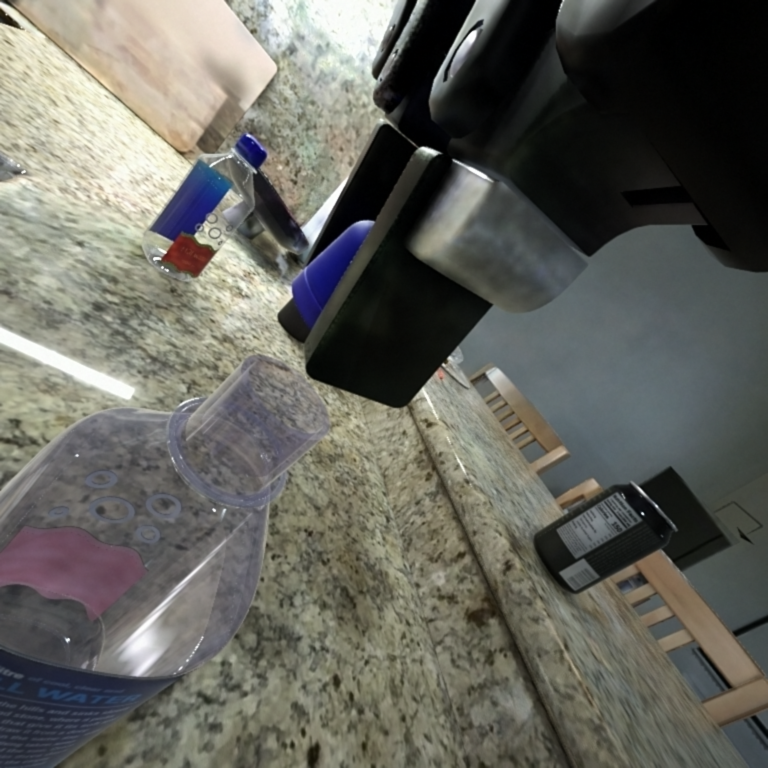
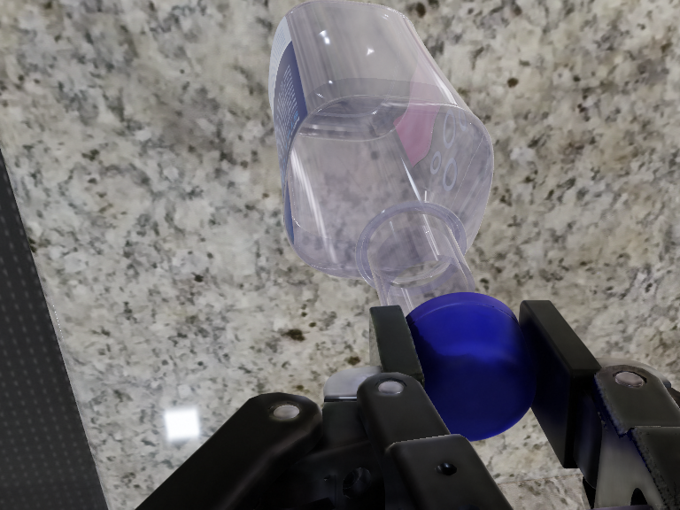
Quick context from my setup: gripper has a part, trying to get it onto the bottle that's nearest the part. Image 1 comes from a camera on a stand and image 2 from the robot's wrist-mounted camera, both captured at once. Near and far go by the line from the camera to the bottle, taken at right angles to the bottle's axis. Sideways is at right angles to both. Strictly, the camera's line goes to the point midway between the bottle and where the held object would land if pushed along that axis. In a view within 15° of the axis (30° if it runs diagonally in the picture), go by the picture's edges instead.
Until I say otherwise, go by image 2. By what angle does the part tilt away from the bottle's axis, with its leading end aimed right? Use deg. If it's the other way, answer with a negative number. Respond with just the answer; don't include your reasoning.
4
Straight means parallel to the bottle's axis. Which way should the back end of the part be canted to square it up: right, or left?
It should be canted right.
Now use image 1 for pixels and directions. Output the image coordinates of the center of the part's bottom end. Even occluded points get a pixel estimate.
(344, 332)
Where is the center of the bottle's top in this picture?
(289, 395)
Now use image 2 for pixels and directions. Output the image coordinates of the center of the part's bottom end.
(456, 341)
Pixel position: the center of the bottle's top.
(428, 294)
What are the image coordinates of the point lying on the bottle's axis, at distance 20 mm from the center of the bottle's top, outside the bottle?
(447, 344)
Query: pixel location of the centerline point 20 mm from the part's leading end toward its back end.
(473, 403)
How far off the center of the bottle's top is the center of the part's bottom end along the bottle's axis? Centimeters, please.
2.0 cm
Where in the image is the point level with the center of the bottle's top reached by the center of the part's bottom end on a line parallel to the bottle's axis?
(436, 292)
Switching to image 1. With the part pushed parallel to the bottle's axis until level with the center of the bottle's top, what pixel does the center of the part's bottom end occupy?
(287, 388)
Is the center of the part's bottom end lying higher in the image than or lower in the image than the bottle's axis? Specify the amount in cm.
higher, 0.1 cm
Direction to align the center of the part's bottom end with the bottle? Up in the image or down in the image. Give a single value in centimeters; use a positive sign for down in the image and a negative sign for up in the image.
0.1
